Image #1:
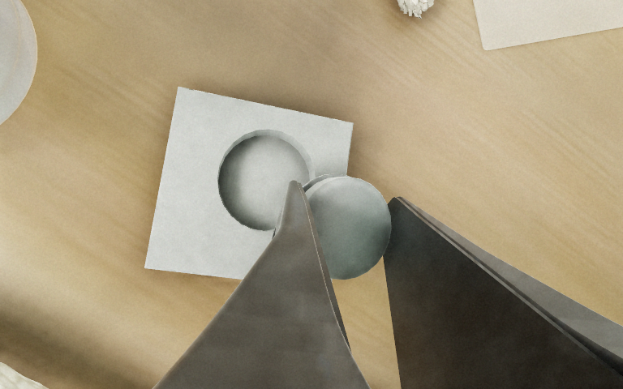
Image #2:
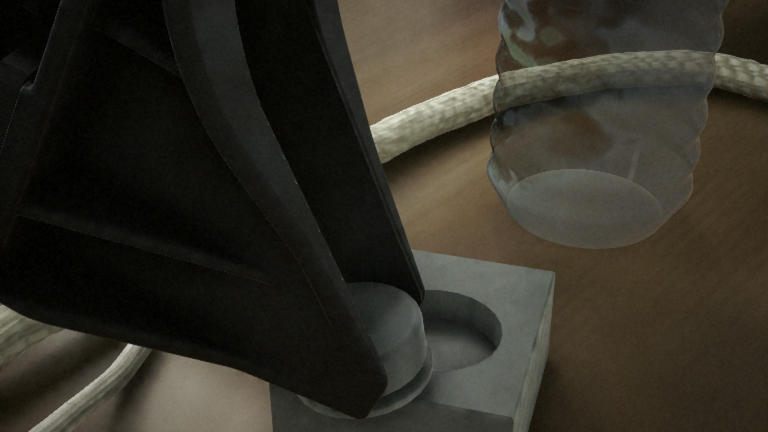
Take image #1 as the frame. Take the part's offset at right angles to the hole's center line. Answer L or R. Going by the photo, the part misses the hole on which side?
R
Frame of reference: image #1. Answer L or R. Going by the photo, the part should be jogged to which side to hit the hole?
L
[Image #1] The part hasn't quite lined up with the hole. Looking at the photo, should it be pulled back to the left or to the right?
It should be pulled back to the left.
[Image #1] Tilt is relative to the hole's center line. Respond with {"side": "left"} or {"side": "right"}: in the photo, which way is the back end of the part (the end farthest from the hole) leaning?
{"side": "right"}
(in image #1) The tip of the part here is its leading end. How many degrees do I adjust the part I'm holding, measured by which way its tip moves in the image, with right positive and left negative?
4°
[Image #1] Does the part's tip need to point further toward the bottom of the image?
Yes
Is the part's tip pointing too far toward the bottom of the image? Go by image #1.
No
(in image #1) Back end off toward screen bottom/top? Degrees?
Toward screen bottom, 8°
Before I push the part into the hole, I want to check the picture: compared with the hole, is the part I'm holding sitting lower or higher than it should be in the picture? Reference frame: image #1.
lower
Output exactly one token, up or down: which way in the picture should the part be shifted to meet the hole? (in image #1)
up
